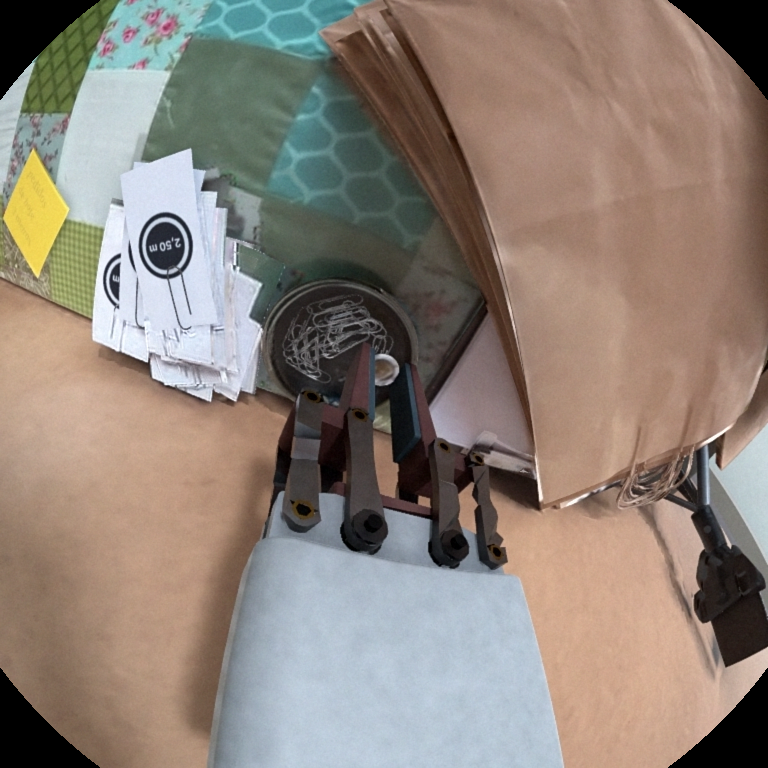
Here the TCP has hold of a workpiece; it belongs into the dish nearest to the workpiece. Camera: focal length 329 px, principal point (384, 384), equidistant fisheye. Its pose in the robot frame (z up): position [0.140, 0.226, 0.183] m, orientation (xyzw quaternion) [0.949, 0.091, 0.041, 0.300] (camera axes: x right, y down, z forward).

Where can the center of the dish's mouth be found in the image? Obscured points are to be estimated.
(338, 355)
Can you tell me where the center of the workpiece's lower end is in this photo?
(381, 369)
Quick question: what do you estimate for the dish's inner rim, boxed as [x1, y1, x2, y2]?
[265, 282, 414, 413]
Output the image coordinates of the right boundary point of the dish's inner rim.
(414, 361)
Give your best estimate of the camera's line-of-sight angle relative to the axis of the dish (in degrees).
31
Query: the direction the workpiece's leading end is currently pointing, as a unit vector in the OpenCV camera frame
[-0.02, -0.56, 0.83]
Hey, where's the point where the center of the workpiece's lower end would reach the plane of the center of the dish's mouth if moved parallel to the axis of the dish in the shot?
(381, 366)
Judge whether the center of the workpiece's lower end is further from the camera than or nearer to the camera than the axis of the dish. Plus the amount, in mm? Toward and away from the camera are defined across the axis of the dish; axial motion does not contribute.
5.1 mm further
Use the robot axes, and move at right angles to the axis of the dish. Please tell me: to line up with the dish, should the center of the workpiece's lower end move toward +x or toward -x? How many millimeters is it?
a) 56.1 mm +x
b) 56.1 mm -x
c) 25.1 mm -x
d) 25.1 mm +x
c
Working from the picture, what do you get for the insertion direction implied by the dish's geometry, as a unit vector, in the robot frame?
[0.00, 0.00, -1.00]
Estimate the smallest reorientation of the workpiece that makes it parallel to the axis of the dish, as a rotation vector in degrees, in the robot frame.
[1, 1, 0]
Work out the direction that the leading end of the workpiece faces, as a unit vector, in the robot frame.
[0.01, -0.01, -1.00]
